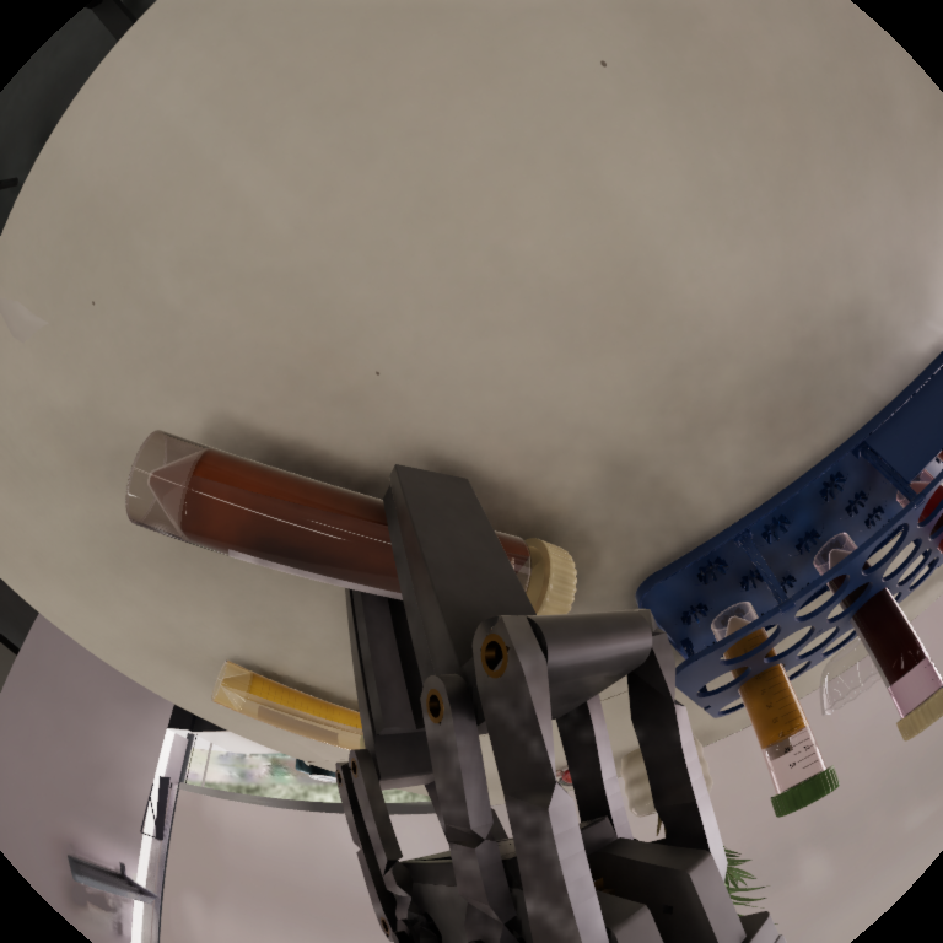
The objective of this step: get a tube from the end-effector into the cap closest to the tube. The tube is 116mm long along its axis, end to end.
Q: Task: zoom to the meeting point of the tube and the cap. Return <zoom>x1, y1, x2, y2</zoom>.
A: <zoom>170, 320, 610, 760</zoom>
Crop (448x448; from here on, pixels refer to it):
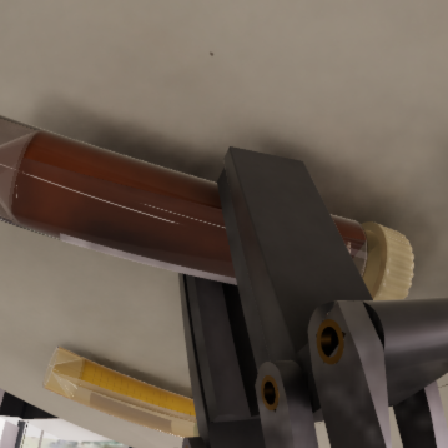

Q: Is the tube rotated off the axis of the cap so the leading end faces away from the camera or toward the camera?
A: Away

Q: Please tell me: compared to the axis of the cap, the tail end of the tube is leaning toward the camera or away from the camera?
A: Toward

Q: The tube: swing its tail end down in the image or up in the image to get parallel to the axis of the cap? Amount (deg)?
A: Up, 6°

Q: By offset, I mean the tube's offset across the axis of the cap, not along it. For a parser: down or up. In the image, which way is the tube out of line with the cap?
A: up

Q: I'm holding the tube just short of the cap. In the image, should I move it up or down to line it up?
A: down

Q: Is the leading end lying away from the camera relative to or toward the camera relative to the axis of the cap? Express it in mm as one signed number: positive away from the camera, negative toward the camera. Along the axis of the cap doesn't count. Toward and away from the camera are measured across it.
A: 0

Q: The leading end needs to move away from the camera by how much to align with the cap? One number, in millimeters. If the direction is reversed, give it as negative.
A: 0

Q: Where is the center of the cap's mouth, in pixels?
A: [355, 270]

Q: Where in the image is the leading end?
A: [343, 261]

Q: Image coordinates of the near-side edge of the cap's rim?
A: [377, 277]

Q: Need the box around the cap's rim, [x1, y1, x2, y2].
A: [332, 230, 381, 312]

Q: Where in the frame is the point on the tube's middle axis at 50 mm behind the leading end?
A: [193, 226]

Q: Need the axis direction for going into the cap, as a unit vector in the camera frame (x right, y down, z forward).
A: [0.87, 0.37, 0.32]

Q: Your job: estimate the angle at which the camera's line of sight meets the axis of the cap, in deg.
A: 60°

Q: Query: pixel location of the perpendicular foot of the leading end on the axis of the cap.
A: [342, 266]

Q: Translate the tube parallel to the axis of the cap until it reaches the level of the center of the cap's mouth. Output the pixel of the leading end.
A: [356, 265]

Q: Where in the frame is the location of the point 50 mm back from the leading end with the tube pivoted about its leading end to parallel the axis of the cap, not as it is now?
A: [197, 210]

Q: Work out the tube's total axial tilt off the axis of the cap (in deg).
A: 6°
